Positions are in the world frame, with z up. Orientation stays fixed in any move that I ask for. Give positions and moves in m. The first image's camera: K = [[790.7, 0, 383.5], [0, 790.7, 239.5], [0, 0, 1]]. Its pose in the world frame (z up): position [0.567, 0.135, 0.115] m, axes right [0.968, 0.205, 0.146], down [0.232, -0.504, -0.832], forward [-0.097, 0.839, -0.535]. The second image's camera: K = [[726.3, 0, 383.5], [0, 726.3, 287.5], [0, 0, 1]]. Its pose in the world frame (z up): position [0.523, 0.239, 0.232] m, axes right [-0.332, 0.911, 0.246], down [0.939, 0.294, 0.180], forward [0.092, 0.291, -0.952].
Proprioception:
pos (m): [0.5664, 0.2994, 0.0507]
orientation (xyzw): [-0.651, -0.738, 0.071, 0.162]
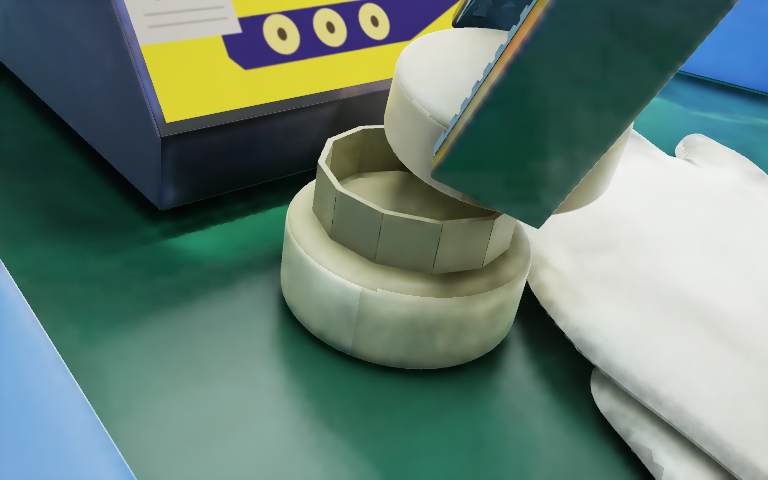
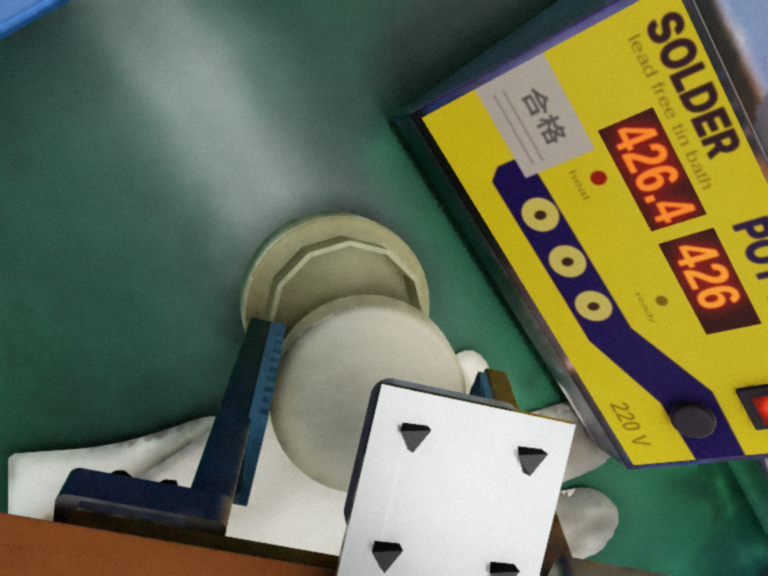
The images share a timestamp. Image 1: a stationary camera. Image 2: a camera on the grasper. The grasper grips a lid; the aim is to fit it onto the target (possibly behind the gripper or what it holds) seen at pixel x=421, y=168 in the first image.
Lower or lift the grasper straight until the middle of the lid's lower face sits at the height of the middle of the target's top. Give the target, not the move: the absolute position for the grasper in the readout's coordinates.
[0.5664, 0.2994, 0.0446]
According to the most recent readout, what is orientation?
[-0.651, -0.738, 0.071, 0.162]
